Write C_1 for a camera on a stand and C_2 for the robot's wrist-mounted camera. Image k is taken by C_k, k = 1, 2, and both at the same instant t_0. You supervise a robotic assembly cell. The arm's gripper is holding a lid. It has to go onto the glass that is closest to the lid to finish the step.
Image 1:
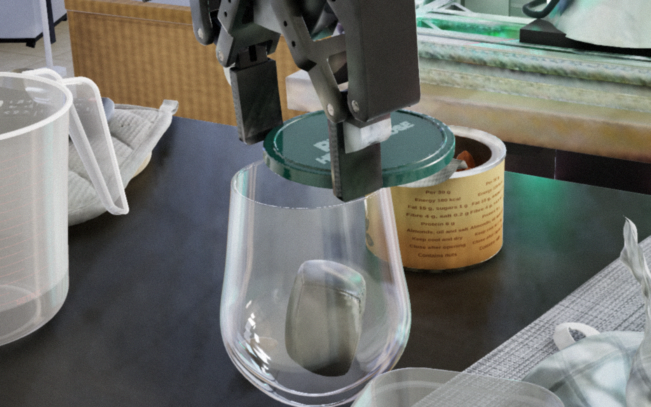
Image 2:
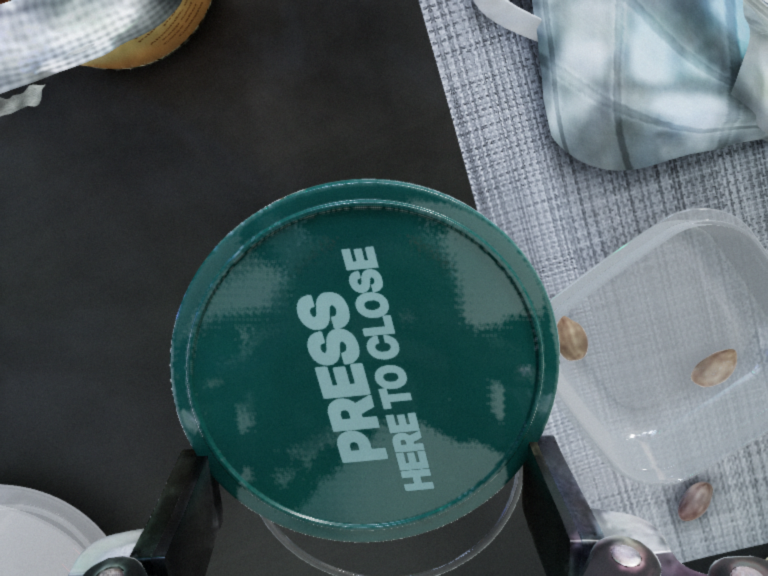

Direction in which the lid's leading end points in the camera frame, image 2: [-0.02, -0.29, 0.96]
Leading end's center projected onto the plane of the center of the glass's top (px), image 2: (367, 359)
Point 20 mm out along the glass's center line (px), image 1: (308, 136)
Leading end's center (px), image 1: (358, 151)
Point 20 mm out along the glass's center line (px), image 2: (382, 513)

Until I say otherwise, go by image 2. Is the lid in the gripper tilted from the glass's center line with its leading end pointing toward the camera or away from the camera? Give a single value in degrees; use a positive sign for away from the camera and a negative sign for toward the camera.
-1
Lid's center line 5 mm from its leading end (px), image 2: (365, 377)
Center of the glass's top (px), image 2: (384, 466)
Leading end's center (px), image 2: (366, 368)
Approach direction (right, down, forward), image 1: [0.03, 0.92, 0.39]
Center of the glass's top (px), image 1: (309, 178)
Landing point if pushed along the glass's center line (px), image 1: (358, 162)

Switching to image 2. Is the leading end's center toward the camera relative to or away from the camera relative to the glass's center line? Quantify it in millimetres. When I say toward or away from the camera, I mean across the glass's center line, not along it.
28.7 mm toward

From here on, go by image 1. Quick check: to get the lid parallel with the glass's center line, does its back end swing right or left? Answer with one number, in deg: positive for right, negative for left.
0
